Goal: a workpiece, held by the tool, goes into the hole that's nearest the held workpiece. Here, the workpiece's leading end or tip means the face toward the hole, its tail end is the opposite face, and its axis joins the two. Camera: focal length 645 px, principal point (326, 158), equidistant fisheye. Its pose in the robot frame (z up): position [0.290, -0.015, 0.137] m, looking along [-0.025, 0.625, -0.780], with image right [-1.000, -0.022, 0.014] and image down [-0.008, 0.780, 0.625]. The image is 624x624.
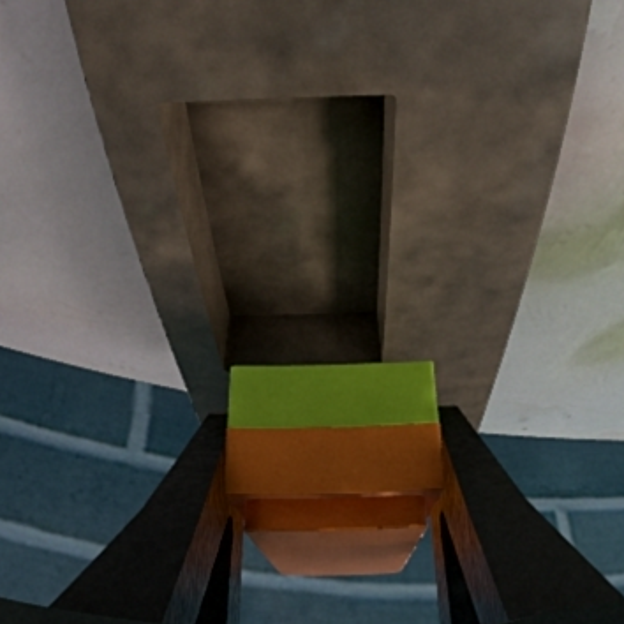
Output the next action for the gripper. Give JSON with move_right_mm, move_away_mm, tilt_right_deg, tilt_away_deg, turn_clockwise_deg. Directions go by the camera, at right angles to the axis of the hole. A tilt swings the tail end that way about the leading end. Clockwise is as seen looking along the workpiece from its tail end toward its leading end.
{"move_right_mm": -7.7, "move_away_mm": -35.7, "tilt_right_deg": 0, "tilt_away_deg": -8, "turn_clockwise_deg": 0}
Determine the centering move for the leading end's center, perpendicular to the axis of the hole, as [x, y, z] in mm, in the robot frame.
[8.1, -35.7, 0.0]
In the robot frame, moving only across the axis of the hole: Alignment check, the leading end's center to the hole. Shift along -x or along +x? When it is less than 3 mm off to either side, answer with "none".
+x
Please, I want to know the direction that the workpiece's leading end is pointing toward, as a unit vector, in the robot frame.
[0.00, -0.14, -0.99]
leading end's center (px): (335, 432)
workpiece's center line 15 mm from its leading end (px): (337, 507)
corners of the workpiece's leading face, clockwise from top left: (230, 365), (433, 360), (403, 471), (273, 475)
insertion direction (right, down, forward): [-0.01, -0.63, 0.78]
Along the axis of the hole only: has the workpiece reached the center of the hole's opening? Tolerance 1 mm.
no
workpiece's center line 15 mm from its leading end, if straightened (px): (337, 503)
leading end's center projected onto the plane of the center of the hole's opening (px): (334, 381)
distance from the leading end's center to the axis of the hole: 0.0366 m
